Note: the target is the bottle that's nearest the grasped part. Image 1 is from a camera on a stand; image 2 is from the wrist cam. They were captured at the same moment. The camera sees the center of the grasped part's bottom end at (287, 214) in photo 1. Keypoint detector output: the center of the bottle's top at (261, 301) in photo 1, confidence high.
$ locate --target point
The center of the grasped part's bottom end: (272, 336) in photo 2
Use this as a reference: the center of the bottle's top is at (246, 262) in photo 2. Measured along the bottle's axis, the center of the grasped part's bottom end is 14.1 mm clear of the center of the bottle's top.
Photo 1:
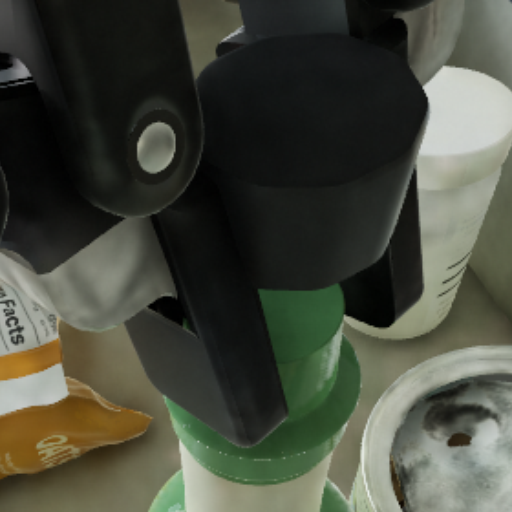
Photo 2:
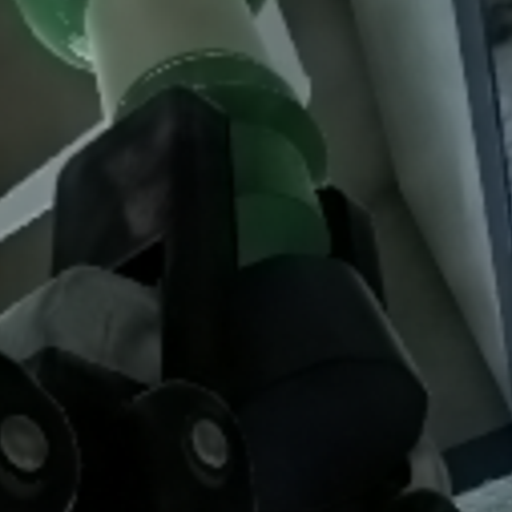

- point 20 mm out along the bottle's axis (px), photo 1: (268, 175)
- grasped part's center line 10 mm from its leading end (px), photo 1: (295, 142)
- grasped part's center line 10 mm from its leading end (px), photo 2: (303, 406)
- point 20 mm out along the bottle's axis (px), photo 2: (289, 392)
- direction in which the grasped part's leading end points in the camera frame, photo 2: [-0.28, -0.65, 0.71]
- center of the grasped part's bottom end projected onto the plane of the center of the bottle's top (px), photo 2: (243, 248)
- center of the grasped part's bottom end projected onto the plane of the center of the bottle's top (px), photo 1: (280, 299)
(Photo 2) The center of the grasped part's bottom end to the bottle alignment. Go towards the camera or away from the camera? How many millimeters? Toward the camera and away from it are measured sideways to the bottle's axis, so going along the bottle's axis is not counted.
2.3 mm away
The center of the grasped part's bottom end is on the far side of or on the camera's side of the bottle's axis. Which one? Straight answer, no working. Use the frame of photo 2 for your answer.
camera's side
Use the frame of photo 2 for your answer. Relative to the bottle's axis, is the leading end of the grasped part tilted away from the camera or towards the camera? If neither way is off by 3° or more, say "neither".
neither
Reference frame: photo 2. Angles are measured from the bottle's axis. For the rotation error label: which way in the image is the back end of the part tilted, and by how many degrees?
Right, 4°
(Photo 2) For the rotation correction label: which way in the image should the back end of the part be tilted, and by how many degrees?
Left, 4°
